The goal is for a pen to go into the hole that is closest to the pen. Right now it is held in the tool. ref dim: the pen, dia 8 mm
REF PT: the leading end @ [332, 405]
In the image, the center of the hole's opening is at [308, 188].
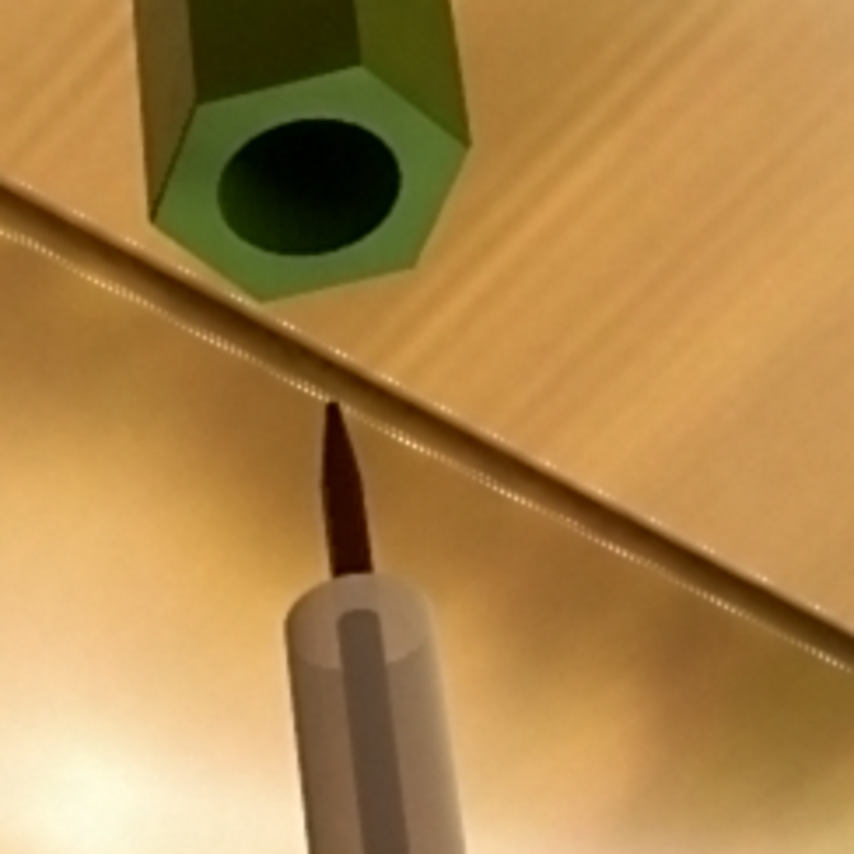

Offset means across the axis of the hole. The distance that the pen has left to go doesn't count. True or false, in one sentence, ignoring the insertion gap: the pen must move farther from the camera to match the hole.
False, it must not move farther from the camera.
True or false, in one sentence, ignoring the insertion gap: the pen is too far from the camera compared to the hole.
True, it is too far from the camera.
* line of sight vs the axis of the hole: 42.7 deg
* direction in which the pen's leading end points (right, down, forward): [0.00, -0.82, 0.58]
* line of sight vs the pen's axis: 46.7 deg
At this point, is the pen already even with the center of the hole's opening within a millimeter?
no
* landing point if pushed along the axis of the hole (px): [313, 231]
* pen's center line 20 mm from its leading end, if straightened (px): [362, 676]
